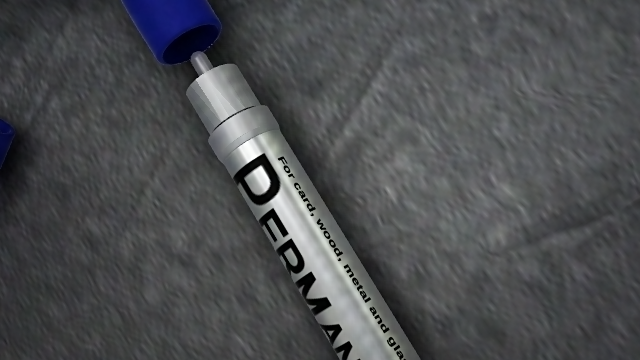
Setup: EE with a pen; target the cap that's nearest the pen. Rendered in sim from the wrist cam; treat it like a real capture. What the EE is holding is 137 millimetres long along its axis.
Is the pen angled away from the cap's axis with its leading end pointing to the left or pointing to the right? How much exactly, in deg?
Right, 0.6 deg

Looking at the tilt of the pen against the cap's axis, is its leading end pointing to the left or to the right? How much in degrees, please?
Right, 0.6 deg

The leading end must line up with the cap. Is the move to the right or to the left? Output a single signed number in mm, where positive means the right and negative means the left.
0.2

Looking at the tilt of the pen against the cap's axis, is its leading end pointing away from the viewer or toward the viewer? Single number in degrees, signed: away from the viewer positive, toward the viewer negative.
1.1

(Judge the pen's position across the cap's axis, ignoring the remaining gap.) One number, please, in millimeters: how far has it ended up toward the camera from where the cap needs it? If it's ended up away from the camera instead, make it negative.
+1.6 mm

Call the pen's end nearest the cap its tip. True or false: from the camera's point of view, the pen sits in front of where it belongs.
True

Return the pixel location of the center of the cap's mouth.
(190, 44)

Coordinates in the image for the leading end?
(195, 52)

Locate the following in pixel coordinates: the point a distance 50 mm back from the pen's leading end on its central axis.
(311, 245)

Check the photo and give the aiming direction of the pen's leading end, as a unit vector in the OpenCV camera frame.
[-0.52, -0.84, 0.16]

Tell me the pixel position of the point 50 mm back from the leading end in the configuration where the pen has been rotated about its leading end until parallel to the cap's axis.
(313, 244)

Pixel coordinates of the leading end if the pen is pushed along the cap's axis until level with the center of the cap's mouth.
(188, 42)
